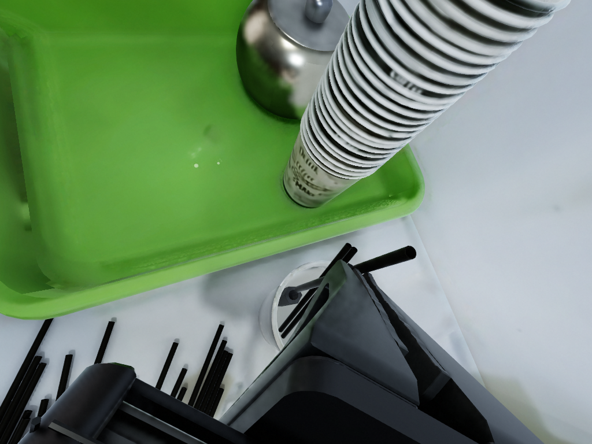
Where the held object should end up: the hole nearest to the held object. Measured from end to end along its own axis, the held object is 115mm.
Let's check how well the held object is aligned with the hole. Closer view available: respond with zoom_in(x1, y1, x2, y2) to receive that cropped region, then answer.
zoom_in(240, 250, 340, 350)
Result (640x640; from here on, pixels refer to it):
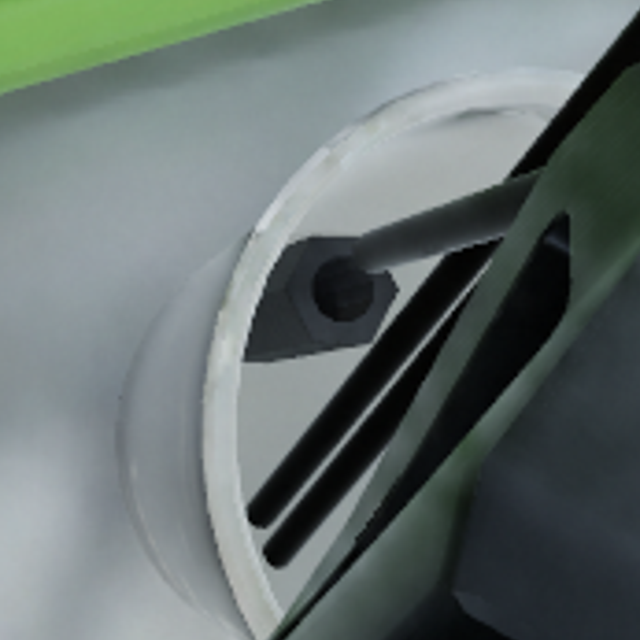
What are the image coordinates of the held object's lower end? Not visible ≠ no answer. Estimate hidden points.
[372, 252]
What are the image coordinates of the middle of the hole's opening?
[343, 288]
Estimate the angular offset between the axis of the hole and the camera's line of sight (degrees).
17°
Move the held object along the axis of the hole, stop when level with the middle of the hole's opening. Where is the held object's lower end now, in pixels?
[308, 273]
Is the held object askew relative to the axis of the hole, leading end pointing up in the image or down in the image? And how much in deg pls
0°
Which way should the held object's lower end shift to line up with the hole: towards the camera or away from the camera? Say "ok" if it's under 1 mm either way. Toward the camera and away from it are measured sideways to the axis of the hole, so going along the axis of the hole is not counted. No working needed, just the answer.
away
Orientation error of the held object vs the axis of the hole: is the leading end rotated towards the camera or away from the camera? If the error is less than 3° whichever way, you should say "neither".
neither
